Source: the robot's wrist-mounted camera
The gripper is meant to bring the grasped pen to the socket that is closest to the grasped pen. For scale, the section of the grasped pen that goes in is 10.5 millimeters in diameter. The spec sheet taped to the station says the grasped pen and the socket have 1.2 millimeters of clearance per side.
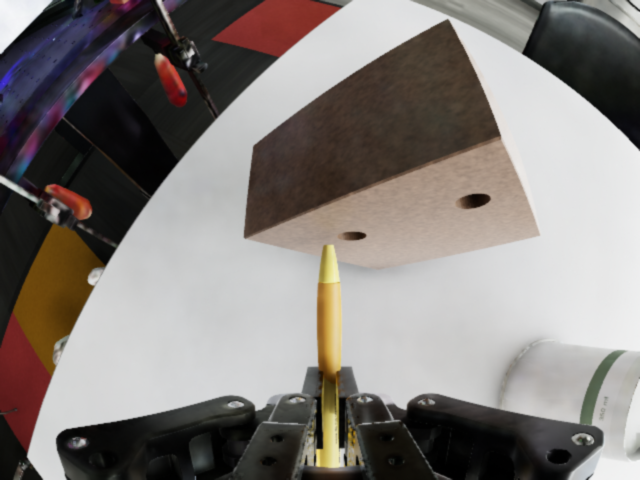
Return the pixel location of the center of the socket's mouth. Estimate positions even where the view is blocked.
[351, 236]
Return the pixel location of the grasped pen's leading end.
[328, 244]
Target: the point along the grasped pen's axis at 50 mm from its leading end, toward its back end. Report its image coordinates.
[329, 360]
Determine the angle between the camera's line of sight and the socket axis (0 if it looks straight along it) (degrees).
72°
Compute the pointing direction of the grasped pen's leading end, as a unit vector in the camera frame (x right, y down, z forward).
[-0.01, -1.00, 0.05]
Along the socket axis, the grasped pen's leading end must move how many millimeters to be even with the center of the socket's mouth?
5.0 mm
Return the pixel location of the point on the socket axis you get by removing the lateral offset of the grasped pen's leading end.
[352, 247]
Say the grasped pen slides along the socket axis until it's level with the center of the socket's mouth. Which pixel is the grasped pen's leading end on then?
[328, 233]
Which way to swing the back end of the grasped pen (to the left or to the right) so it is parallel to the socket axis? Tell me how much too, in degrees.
0°
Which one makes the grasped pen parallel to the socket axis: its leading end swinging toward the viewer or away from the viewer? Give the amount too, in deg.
away, 14°
